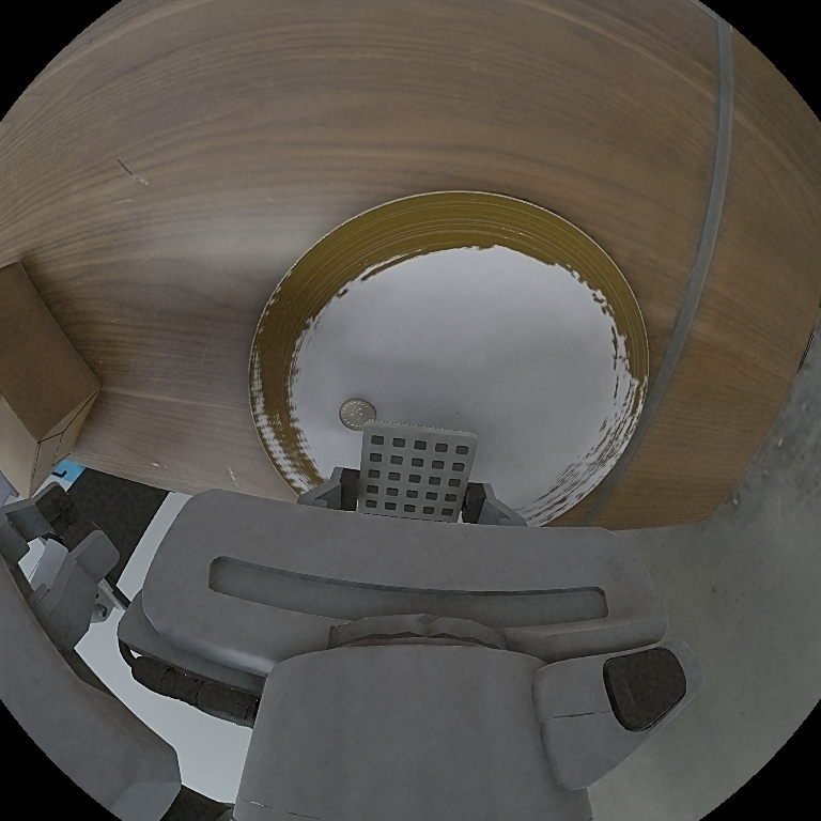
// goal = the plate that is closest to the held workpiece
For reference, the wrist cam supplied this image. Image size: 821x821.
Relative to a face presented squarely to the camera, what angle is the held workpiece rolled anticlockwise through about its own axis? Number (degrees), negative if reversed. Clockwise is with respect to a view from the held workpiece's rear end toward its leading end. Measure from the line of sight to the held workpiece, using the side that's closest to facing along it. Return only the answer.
-8

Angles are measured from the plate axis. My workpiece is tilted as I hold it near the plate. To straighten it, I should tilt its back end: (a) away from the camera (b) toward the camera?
a

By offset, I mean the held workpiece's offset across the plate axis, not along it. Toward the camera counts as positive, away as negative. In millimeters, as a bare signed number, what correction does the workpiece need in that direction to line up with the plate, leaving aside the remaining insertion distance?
18.8

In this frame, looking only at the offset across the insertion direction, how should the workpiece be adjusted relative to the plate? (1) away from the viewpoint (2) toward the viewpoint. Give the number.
2
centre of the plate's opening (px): [460, 423]
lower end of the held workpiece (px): [411, 488]
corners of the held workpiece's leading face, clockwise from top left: [366, 418], [475, 431], [447, 542], [357, 533]
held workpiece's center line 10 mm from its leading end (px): [411, 499]
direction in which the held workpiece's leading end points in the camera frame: [0.00, -0.38, 0.92]
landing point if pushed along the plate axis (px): [411, 452]
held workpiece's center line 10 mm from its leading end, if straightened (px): [411, 501]
